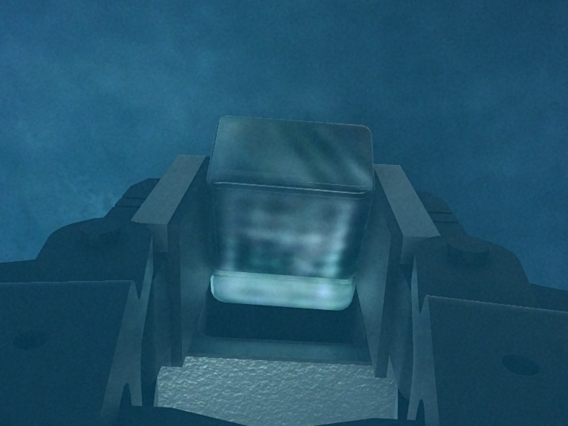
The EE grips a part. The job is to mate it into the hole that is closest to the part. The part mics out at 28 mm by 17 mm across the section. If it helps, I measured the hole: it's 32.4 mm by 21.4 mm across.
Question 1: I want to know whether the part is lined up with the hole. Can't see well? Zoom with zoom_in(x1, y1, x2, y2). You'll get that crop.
zoom_in(90, 30, 440, 380)
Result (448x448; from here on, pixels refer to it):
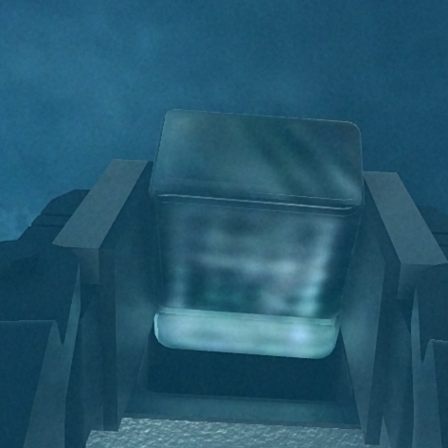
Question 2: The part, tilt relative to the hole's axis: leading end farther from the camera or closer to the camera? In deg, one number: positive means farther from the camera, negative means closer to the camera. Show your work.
If it were straight, the part would be seen about 64° from end-on
It's seen about 35° from end-on
Its back end leans 64 - 35 = 29° closer to the camera, so its leading end points farther from the camera
=> 29
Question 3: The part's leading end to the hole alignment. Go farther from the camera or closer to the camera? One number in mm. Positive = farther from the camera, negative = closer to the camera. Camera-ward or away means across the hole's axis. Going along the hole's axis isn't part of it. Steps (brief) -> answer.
Leading end at (246, 315), hole at (245, 360)
Gap along the axis ≈ 5.7 mm
Pushed straight in, it lands at (244, 347)
Its miss has a component of 12.9 px farther from the camera
Scale that way ≈ 3.06 px/mm
Offset = 12.9 / 3.06 = 4.2 mm
=> -4.2
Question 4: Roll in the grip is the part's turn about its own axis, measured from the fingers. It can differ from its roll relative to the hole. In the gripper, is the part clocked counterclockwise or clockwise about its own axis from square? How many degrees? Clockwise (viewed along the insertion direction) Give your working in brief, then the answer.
Across its leading end, its midline runs from (162, 309) to (330, 321)
Square in the fingers, that would run from (162, 310) to (330, 321)
So it's rolled about 1° clockwise
=> 1° clockwise
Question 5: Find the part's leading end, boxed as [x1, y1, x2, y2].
[156, 270, 331, 365]
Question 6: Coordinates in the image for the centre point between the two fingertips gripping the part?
(250, 246)
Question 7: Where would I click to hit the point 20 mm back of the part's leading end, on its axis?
(253, 235)
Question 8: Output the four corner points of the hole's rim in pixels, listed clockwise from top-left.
(150, 323), (339, 333), (356, 402), (134, 391)
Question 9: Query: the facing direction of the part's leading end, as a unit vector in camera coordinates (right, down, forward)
[-0.05, 0.65, 0.76]
